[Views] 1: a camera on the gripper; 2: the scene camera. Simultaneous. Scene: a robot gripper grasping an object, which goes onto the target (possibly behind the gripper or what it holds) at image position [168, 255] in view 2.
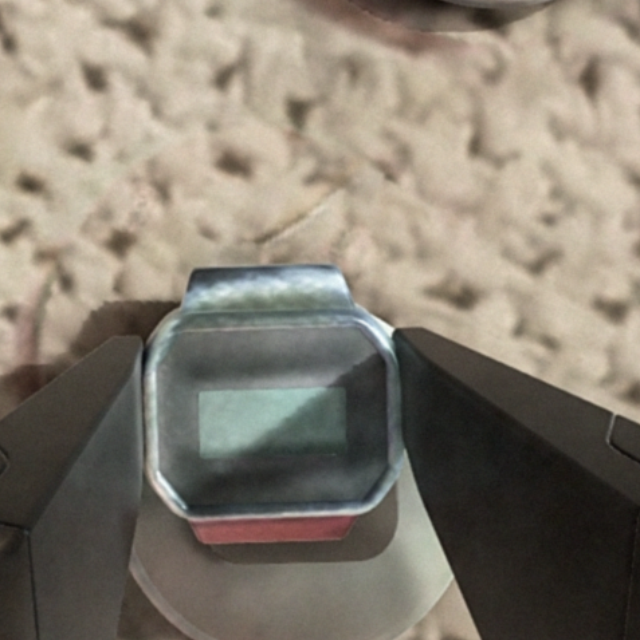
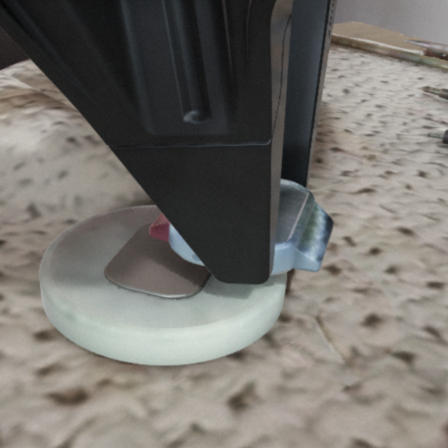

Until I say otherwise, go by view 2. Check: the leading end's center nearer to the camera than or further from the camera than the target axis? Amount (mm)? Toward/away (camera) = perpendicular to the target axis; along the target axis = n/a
Further, 0.2 mm

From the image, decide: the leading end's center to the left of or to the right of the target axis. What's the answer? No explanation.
Right

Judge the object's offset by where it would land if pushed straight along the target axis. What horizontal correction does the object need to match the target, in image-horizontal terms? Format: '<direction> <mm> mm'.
left 16.9 mm

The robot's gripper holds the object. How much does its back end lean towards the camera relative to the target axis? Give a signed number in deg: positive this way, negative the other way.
0.4

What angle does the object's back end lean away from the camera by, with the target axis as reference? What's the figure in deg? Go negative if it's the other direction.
-0.4
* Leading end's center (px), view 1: (267, 398)
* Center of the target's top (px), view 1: (299, 489)
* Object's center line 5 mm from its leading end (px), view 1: (270, 411)
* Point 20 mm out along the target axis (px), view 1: (320, 562)
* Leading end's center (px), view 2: (244, 233)
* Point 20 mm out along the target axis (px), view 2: (170, 176)
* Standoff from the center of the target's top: 7.0 mm
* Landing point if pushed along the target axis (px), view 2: (241, 259)
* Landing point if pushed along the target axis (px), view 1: (263, 383)
